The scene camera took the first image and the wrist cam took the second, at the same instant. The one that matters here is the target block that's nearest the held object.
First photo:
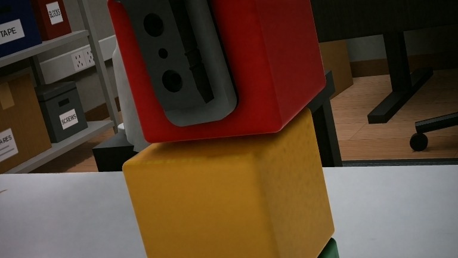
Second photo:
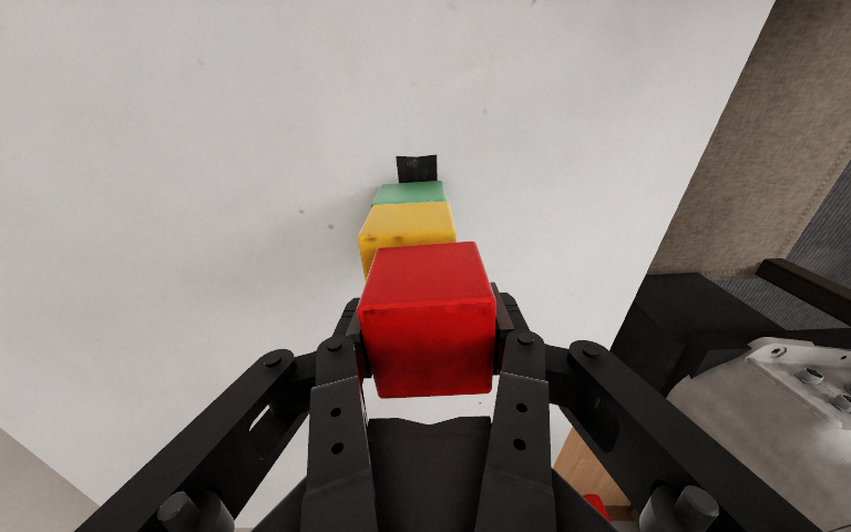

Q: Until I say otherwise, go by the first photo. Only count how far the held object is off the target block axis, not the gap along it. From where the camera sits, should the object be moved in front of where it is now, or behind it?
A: in front
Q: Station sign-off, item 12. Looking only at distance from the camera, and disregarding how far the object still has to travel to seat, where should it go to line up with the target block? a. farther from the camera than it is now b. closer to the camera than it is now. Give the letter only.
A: b
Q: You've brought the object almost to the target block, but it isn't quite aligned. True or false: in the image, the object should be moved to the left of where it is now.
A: True
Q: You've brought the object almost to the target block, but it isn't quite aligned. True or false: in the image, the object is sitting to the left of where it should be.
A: False
